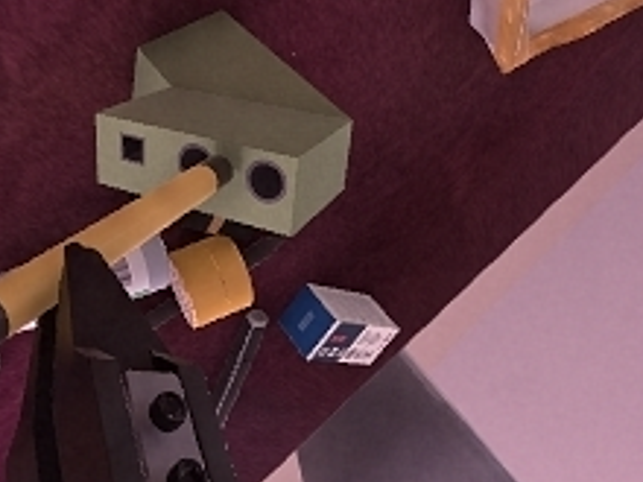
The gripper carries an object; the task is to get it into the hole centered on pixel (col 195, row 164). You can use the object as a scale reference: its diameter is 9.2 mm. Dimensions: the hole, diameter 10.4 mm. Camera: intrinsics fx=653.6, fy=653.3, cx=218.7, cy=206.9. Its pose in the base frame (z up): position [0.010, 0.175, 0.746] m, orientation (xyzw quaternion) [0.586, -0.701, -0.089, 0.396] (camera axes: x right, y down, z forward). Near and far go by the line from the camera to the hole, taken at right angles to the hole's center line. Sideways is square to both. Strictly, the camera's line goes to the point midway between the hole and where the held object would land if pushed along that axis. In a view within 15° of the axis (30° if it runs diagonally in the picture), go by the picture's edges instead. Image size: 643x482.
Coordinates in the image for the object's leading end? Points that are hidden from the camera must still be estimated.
(220, 169)
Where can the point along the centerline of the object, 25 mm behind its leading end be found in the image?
(180, 195)
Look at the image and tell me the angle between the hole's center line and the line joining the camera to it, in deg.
37°
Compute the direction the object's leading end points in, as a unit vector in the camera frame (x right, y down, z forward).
[0.41, -0.31, 0.86]
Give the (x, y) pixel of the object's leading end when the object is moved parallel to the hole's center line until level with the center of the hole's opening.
(221, 169)
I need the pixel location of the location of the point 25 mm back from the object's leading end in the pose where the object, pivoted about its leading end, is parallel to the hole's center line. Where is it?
(171, 198)
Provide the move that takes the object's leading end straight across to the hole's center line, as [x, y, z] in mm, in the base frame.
[-1.4, 4.8, -6.9]
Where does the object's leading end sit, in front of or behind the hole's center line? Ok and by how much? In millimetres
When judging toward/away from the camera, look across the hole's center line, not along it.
in front, 7 mm
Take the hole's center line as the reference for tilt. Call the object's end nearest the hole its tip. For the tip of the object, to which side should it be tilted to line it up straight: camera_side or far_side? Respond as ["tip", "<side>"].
["tip", "camera_side"]
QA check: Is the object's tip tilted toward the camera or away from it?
The tip is tilted 6° away from the camera.
